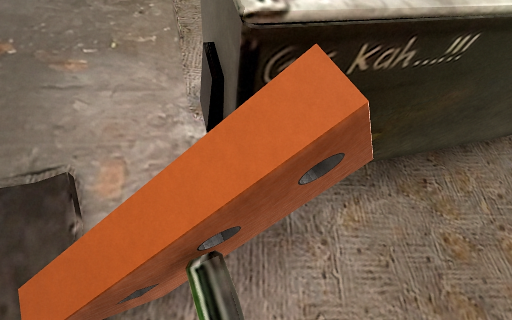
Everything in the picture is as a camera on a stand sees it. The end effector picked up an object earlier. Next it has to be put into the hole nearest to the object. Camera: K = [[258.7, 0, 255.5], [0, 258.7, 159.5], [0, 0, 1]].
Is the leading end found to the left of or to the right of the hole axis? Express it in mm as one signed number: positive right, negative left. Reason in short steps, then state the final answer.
Leading end at (202, 255), hole at (219, 238)
Gap along the axis ≈ 3.5 mm
Pushed straight in, it lands at (199, 249)
Its miss has a component of 22.5 px left
Scale that way ≈ 1.98 px/mm
Offset = 22.5 / 1.98 = 11.4 mm
So: -11.4

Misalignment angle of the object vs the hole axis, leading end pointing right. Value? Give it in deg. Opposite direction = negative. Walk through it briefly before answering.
Leading end at (202, 255)
30 mm back along its center line: (221, 315)
If it were straight, that would be at (227, 314)
The difference has a component of 5.8 px left
At about 2.23 px/mm, that's 5.8 / 2.23 = 2.6 mm
Its back end leans asin(2.6 / 30) = 5° that way, so its leading end points right
So: +5

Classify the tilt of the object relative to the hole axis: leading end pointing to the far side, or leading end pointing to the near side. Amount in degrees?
11° to the near side

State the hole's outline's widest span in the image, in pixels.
46

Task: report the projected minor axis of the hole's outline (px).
9

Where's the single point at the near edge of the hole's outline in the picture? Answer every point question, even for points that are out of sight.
(218, 233)

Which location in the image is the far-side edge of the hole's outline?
(220, 242)

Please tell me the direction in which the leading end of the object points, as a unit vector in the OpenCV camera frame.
[-0.37, -0.90, 0.24]

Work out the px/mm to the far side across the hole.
0.4

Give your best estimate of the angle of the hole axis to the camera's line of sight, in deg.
78
